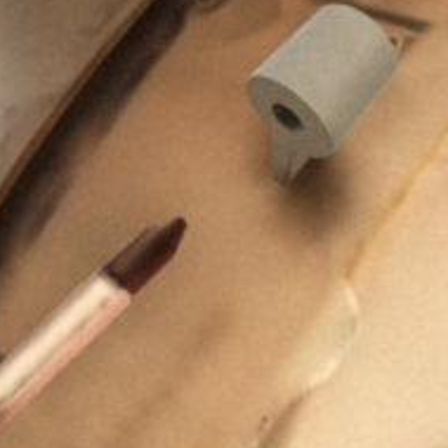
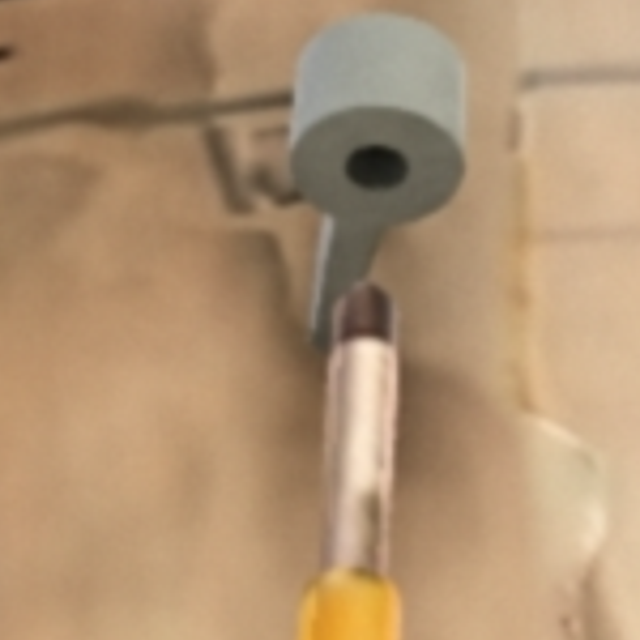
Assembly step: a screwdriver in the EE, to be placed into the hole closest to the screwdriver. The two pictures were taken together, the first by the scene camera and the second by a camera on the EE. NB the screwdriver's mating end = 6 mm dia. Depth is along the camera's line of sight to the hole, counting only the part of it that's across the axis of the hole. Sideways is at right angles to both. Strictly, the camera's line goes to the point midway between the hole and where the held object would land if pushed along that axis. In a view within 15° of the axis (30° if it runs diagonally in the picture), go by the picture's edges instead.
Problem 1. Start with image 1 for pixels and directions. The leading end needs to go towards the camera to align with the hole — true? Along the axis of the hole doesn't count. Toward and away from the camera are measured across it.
No

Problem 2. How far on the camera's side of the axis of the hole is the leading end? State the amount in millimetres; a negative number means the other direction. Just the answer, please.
+2.2

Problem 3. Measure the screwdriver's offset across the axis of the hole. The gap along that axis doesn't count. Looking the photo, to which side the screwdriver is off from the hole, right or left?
Left

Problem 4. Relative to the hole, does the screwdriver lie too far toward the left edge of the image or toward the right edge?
It lies too far toward the left edge.

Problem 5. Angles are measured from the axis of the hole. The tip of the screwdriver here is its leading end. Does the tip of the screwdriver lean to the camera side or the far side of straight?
It leans to the far side, by 9°.
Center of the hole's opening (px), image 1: (287, 118)
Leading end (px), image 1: (182, 221)
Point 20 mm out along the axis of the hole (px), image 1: (205, 209)
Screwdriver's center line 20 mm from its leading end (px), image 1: (82, 316)
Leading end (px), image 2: (367, 287)
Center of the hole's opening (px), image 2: (376, 168)
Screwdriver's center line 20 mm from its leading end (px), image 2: (361, 398)
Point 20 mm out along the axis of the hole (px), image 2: (371, 280)
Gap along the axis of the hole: 23.9 mm
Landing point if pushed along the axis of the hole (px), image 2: (374, 150)
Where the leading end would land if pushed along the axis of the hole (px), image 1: (285, 109)

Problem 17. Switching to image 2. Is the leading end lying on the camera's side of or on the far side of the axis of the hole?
Camera's side

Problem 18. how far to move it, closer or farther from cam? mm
farther, 2.5 mm
